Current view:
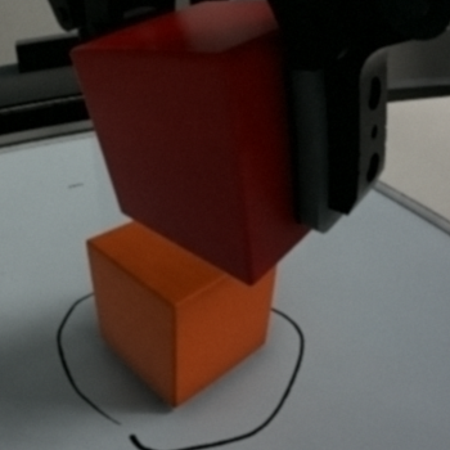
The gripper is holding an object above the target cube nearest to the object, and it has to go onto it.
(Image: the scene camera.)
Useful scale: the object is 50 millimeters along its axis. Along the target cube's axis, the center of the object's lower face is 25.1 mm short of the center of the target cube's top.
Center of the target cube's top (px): (181, 240)
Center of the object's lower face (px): (240, 198)
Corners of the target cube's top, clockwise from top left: (84, 238), (185, 196), (281, 240), (173, 306)
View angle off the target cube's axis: 58°
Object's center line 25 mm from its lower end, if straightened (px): (241, 111)
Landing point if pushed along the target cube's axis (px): (236, 271)
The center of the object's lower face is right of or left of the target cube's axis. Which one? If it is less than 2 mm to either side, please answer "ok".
Right
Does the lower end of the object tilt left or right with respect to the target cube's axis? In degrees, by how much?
8° right
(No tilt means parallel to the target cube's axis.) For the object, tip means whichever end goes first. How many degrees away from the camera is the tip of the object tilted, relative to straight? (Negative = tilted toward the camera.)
7°
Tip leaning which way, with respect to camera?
Away from the camera.
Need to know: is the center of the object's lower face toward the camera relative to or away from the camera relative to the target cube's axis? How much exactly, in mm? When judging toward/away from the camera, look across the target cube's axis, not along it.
18.3 mm toward
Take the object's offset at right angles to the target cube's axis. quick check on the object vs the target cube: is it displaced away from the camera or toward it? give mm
toward the camera, 18.3 mm
